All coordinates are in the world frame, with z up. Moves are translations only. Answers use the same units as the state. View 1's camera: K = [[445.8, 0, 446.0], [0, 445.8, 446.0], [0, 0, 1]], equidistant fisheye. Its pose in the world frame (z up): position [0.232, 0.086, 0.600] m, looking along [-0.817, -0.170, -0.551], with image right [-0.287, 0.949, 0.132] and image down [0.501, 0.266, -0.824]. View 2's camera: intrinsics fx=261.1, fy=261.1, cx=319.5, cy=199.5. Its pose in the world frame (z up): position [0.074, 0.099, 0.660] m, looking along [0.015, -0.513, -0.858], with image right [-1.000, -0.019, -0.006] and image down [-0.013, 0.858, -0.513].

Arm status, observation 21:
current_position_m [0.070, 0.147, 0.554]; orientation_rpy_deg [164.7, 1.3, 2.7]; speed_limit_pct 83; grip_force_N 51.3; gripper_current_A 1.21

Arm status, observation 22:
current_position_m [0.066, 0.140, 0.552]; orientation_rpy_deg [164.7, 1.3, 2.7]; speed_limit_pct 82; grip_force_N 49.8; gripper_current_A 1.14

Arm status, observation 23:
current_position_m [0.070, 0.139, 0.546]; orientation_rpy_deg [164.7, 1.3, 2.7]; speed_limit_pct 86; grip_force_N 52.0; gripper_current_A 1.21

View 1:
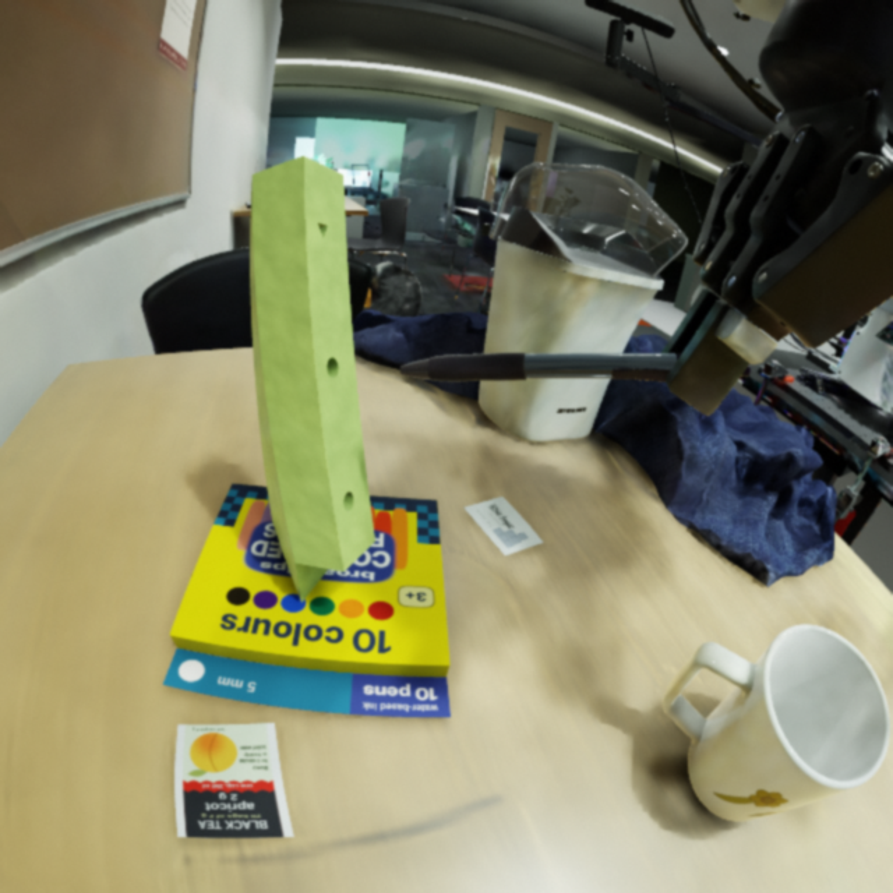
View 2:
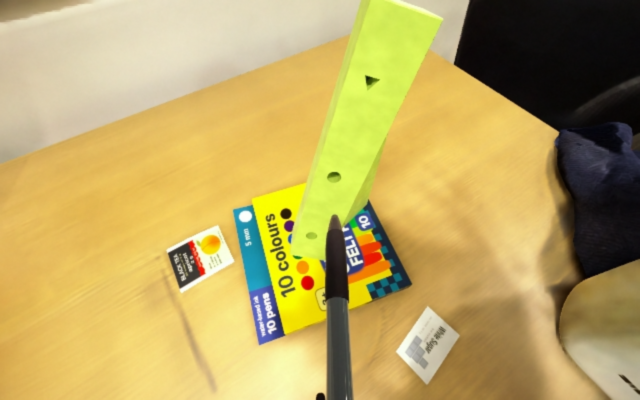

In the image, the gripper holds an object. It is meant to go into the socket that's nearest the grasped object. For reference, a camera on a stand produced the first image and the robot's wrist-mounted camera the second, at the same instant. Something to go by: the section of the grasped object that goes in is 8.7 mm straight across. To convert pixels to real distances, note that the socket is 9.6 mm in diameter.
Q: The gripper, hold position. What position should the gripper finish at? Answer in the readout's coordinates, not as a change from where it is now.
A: [0.070, 0.139, 0.546]
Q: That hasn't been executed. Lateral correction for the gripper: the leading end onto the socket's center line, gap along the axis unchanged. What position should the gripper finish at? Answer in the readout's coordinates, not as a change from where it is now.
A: [0.070, 0.138, 0.549]
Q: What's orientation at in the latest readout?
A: [164.7, 1.3, 2.7]
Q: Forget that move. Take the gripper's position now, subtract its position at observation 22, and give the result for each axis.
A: [0.004, -0.001, -0.006]
